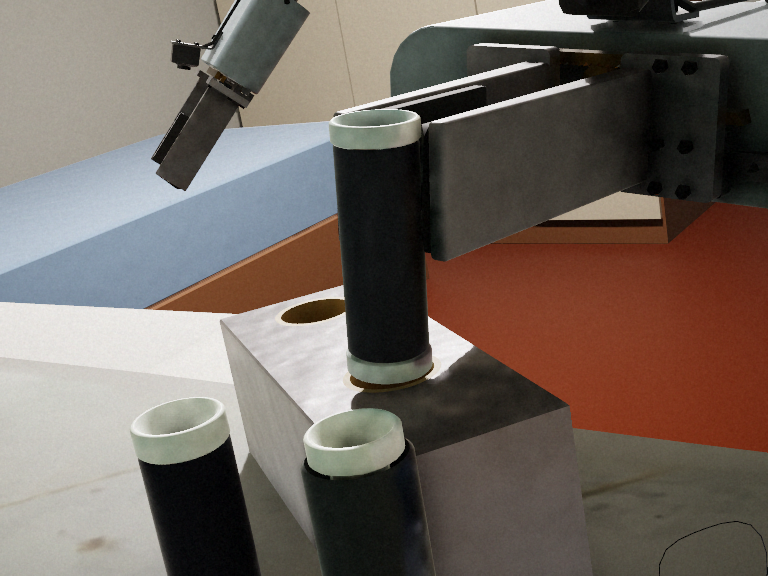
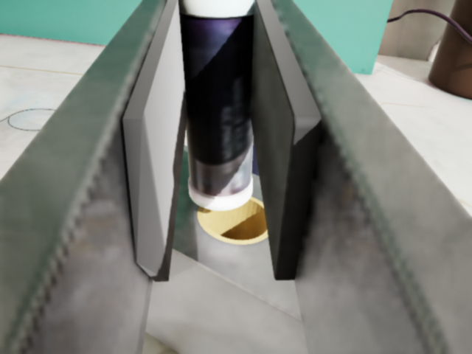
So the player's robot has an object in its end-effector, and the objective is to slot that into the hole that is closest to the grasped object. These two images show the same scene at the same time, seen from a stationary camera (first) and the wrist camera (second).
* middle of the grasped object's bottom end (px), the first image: (389, 367)
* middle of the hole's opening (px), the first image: (391, 371)
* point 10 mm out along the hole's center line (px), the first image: (384, 332)
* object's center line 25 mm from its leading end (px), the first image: (383, 263)
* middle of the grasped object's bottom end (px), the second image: (220, 190)
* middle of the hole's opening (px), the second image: (236, 216)
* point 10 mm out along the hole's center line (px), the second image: (241, 189)
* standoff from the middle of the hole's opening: 4.4 mm
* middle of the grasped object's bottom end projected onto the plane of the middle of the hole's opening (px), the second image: (219, 202)
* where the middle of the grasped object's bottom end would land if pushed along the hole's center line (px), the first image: (393, 384)
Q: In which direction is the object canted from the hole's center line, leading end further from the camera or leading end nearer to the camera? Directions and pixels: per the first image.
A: further
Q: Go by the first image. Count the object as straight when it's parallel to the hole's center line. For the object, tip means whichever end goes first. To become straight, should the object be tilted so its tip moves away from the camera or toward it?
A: It should be tilted so its tip moves toward the camera.
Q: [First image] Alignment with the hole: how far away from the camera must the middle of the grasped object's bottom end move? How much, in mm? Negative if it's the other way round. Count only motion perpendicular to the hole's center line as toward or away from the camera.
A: 8.2
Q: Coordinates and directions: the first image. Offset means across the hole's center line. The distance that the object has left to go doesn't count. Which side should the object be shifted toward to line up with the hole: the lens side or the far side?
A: the far side
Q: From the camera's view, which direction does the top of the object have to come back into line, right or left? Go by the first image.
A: Left
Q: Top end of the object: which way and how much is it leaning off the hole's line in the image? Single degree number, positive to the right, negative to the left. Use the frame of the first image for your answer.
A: 6°
